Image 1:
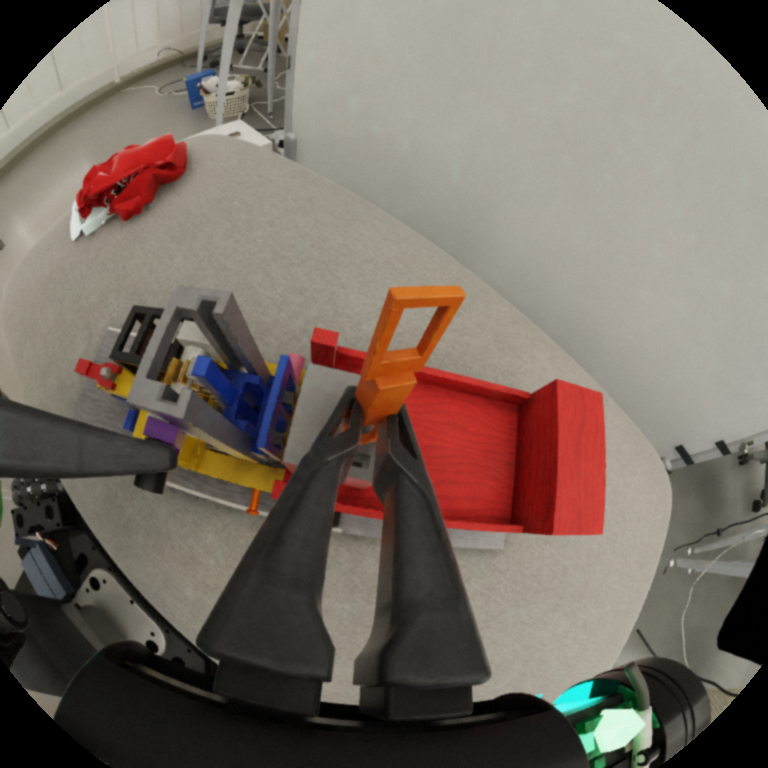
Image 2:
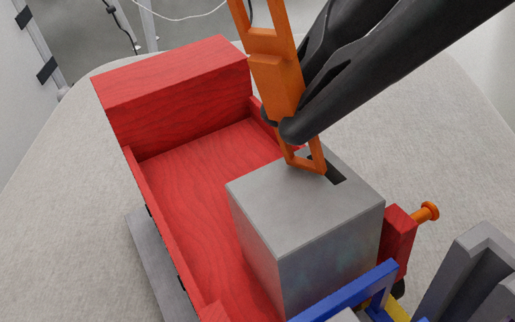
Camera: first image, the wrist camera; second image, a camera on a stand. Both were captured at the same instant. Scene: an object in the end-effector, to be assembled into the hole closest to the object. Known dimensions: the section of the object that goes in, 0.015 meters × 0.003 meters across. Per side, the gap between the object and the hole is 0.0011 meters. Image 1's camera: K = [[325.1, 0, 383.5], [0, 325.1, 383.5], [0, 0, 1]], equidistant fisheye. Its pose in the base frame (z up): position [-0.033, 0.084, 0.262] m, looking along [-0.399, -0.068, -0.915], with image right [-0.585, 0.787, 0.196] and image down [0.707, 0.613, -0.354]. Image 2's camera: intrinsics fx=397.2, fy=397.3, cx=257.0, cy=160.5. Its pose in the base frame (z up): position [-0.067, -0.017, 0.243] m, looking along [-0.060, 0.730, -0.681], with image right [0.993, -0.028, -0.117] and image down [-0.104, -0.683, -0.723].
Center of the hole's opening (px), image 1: x=346, y=457
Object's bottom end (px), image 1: x=357, y=441
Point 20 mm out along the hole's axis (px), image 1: x=352, y=448
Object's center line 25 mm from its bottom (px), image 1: x=372, y=411
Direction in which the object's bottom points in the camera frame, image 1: [-0.24, 0.51, 0.82]
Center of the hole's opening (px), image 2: x=325, y=167
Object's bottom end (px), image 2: x=306, y=167
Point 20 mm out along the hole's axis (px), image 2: x=325, y=122
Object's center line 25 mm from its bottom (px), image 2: x=289, y=114
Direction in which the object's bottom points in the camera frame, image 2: [0.29, 0.65, 0.71]
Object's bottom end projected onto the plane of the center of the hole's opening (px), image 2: x=306, y=170
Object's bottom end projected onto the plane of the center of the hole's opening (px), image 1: x=357, y=442
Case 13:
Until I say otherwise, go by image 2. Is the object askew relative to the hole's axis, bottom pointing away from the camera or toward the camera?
Away
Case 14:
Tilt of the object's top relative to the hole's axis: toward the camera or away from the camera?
Toward
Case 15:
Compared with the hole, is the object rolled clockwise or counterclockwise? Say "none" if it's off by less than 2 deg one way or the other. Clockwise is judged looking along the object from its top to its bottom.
Counterclockwise
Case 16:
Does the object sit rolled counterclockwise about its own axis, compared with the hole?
Yes
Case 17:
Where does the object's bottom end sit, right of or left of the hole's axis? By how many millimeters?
Left, 6.6 mm
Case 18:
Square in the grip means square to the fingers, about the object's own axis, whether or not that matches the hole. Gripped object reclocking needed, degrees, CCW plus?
-28°
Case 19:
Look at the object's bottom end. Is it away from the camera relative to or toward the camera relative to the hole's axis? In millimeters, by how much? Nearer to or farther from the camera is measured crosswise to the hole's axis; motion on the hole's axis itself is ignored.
Toward, 1.2 mm
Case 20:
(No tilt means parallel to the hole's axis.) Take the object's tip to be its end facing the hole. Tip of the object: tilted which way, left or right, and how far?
10° to the right
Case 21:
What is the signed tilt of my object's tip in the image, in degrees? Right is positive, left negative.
10°
